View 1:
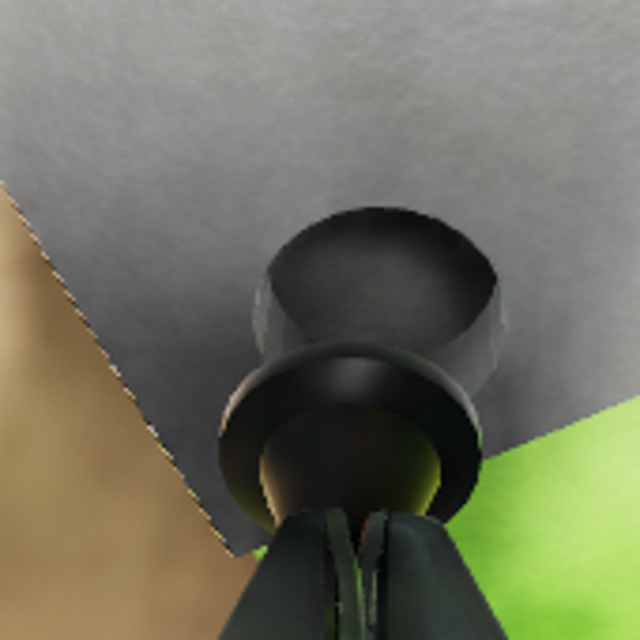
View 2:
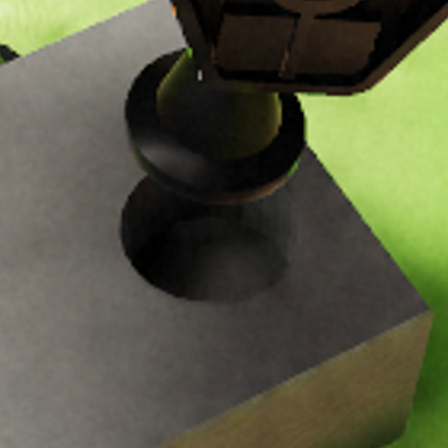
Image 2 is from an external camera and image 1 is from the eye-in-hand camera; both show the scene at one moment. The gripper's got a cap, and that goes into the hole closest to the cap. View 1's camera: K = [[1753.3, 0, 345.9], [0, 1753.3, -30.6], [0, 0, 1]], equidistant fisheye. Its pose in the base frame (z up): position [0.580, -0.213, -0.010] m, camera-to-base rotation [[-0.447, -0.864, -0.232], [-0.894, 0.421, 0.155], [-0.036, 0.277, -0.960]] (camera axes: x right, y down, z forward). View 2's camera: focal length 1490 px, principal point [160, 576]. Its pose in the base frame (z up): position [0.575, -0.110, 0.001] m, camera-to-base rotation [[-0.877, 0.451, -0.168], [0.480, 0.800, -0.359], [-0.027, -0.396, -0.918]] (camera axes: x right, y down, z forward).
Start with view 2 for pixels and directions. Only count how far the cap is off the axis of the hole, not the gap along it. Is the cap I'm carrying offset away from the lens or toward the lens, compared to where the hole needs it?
It's offset toward the lens.

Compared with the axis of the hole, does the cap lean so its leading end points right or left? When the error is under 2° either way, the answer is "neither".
Left
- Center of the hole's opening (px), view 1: [380, 322]
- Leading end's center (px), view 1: [351, 431]
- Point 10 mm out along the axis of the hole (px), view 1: [377, 395]
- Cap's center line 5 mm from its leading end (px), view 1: [349, 486]
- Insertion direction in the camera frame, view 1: [0.04, -0.28, 0.96]
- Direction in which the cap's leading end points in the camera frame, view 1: [0.03, -0.43, 0.90]
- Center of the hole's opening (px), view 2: [209, 226]
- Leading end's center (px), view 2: [211, 138]
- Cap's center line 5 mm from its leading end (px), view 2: [221, 98]
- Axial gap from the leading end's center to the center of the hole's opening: 15 mm
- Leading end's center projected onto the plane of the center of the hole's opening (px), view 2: [210, 239]
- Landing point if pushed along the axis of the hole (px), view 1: [358, 322]
